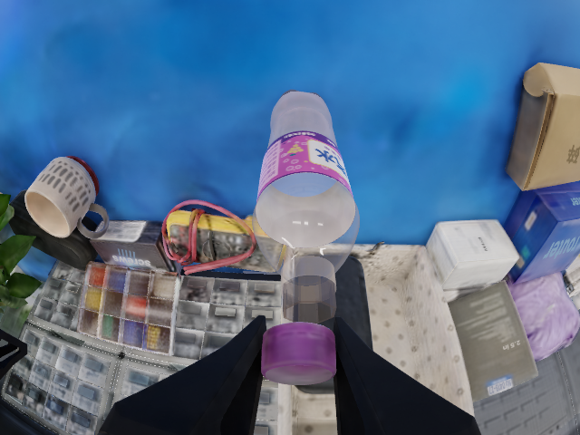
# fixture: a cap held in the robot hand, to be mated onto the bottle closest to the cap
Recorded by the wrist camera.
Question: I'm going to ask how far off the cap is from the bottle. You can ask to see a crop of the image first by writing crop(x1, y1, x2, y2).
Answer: crop(220, 270, 340, 390)
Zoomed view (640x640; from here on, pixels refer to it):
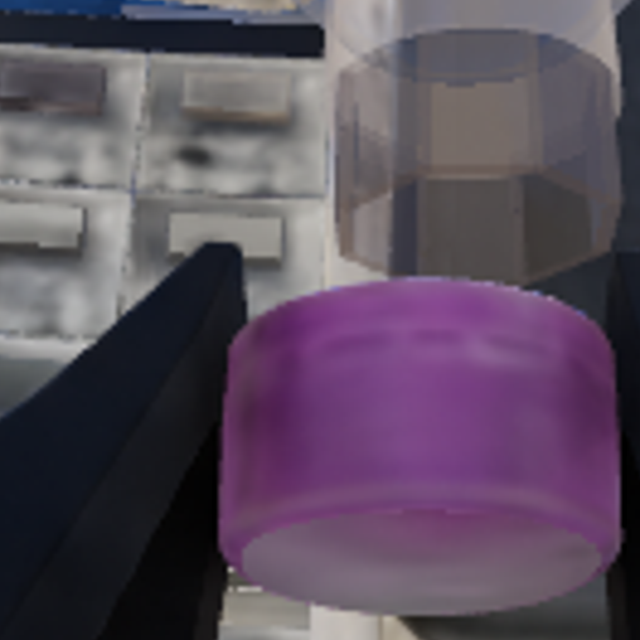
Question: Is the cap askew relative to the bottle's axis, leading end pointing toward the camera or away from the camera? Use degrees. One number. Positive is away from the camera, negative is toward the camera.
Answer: 5
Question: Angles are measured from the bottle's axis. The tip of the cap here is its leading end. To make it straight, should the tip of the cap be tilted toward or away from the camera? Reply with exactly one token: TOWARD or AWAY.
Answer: TOWARD
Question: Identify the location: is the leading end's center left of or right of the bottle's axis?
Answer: left
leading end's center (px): (420, 367)
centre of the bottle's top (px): (476, 231)
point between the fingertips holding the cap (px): (426, 306)
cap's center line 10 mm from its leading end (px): (420, 483)
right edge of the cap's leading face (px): (613, 361)
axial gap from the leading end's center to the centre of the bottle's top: 12.0 mm
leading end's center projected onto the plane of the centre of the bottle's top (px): (419, 233)
